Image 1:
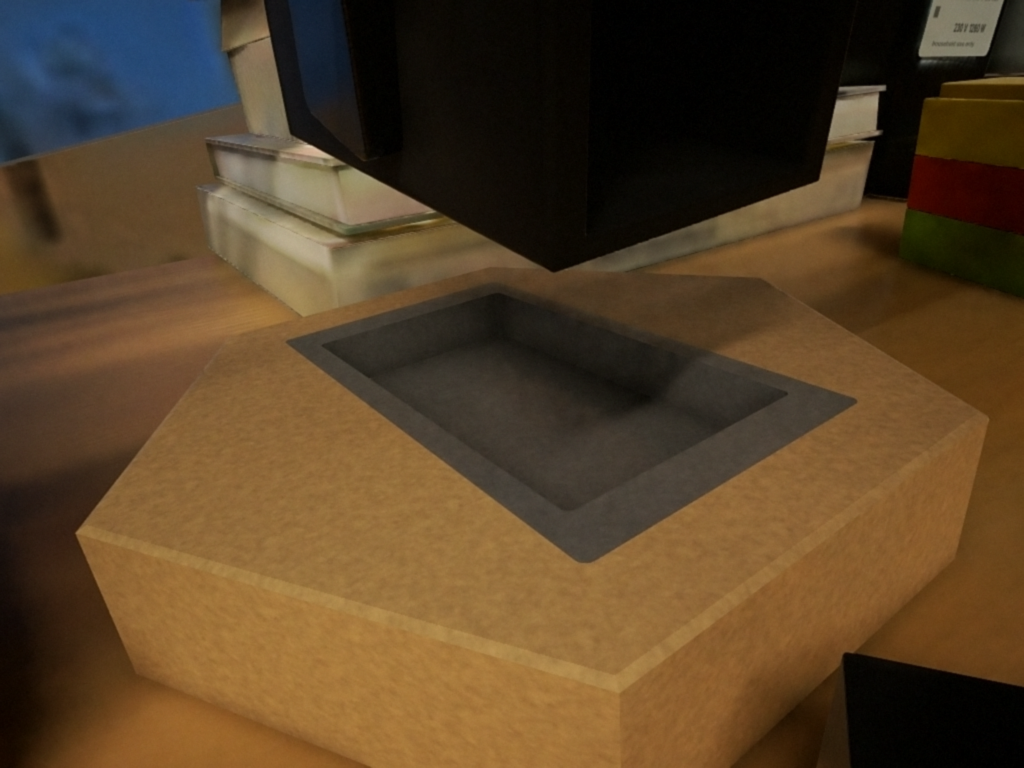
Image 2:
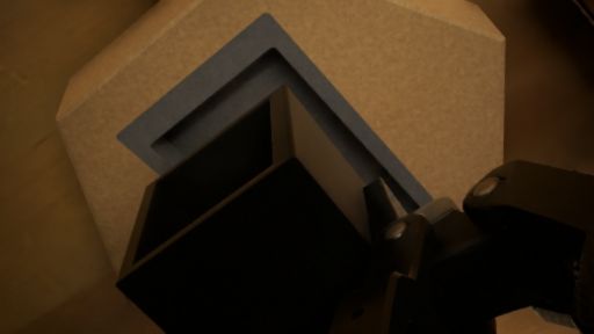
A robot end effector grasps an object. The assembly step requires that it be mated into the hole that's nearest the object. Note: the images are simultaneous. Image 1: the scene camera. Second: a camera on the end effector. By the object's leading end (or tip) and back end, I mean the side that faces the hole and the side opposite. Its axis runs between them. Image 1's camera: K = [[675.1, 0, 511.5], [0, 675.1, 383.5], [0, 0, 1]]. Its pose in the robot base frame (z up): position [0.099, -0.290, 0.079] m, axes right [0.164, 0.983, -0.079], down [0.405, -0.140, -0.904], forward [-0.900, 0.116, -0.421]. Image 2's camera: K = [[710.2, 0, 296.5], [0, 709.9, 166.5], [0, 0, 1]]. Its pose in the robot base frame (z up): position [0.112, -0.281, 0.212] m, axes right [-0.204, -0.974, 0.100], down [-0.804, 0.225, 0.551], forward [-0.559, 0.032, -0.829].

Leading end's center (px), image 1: [509, 154]
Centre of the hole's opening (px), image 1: [520, 365]
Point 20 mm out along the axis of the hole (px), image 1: [512, 264]
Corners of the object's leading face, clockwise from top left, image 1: [288, 136], [490, 98], [825, 181], [549, 275]
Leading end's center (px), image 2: [309, 247]
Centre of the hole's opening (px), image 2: [299, 185]
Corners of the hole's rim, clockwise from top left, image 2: [148, 145], [273, 45], [433, 221], [319, 295]
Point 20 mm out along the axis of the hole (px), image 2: [306, 224]
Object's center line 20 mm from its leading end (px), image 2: [316, 290]
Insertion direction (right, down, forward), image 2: [-0.10, -0.55, 0.83]
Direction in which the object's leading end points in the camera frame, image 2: [-0.07, -0.42, 0.90]
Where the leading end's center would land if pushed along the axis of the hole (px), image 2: [295, 165]
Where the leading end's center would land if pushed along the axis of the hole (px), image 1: [527, 382]
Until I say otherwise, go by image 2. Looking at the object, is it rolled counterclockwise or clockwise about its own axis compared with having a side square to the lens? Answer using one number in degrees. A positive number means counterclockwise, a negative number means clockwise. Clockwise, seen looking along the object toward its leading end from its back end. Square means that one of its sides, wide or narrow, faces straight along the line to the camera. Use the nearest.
28
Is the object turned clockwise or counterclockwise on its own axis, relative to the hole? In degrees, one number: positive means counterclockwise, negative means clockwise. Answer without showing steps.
-3
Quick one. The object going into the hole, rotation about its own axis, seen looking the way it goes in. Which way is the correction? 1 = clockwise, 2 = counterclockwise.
2
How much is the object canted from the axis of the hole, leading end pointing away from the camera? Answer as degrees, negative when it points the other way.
9
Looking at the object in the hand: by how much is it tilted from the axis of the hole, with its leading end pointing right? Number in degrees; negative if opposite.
1
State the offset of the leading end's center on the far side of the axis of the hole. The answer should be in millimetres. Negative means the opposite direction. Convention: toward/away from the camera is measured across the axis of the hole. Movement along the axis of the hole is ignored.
-8.2
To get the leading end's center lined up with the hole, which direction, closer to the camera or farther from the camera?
Farther
